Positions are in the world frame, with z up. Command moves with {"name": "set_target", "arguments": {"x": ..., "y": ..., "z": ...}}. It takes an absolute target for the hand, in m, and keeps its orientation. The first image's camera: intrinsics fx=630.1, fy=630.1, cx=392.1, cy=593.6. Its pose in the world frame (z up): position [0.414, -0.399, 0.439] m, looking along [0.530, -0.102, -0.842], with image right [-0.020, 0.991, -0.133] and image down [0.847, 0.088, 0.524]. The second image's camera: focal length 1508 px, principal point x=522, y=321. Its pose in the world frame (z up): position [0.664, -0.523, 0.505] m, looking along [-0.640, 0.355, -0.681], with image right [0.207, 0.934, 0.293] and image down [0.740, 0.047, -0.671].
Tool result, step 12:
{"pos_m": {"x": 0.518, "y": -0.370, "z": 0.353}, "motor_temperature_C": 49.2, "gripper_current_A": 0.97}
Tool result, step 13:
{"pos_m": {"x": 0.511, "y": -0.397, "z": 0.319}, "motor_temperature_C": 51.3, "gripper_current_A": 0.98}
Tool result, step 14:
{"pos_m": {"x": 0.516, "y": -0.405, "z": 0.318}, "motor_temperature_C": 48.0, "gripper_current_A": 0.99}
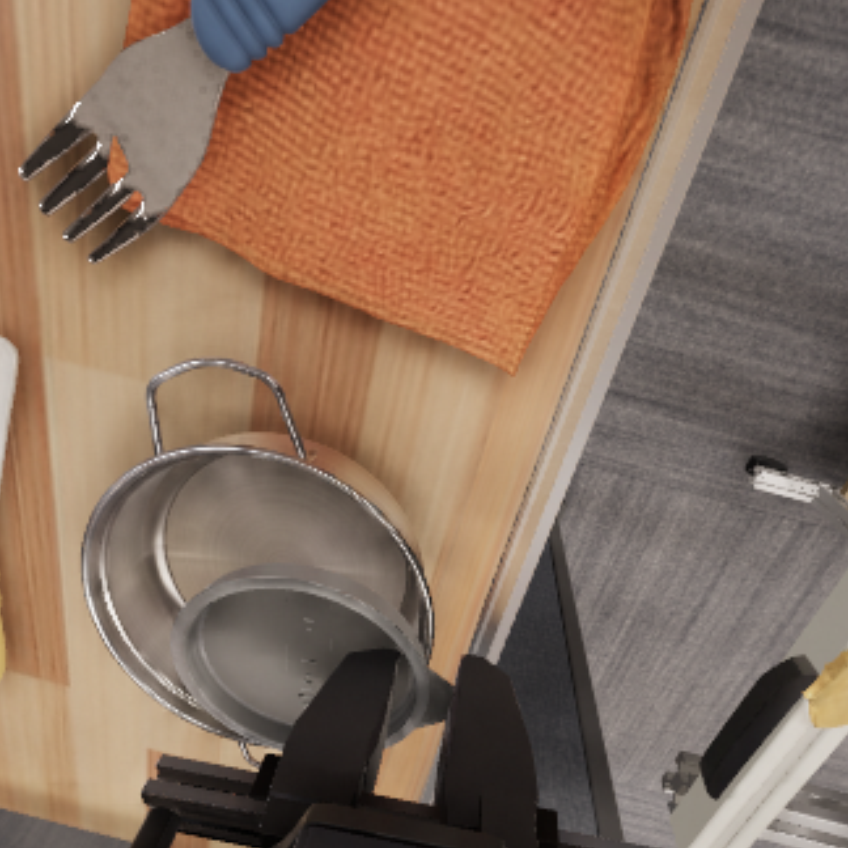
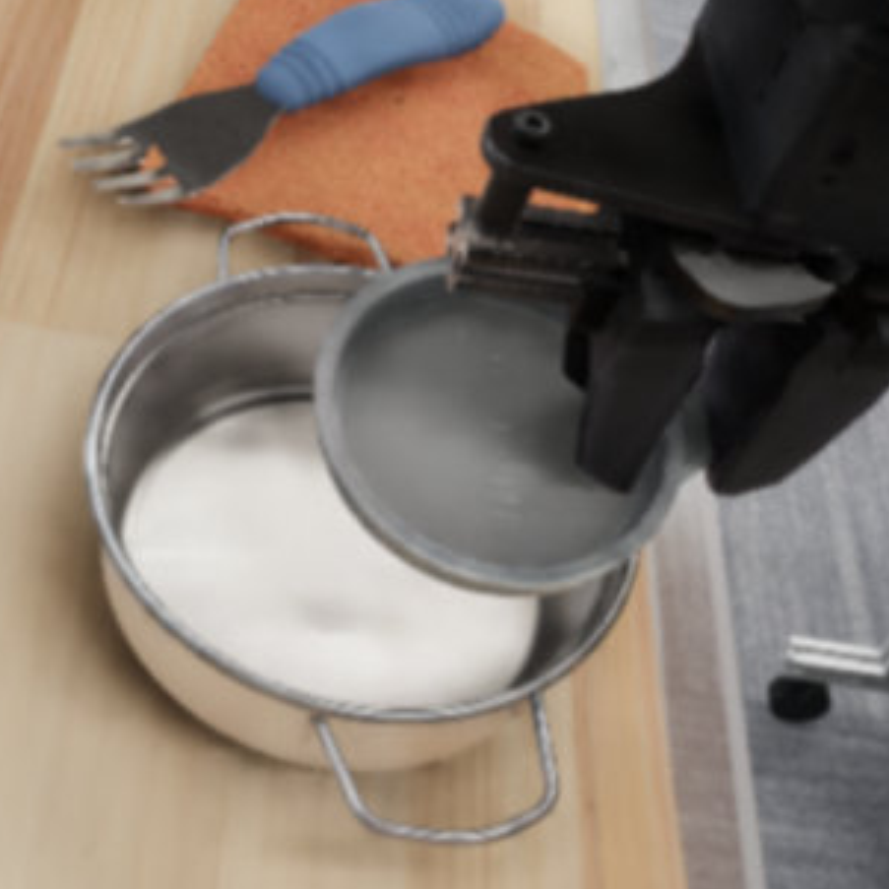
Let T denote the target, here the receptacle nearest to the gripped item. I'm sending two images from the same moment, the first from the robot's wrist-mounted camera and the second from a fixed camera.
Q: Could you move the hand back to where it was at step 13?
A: {"name": "set_target", "arguments": {"x": 0.511, "y": -0.397, "z": 0.319}}
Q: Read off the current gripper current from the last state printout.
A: 0.99 A
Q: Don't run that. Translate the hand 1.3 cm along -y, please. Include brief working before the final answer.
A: Now at {"x": 0.516, "y": -0.405, "z": 0.318}
Move by {"x": 0.000, "y": -0.013, "z": 0.000}
x: 0.516 + 0.000 = 0.516
y: -0.405 - 0.013 = -0.418
z: 0.318 + 0.000 = 0.318
So: {"name": "set_target", "arguments": {"x": 0.516, "y": -0.418, "z": 0.318}}
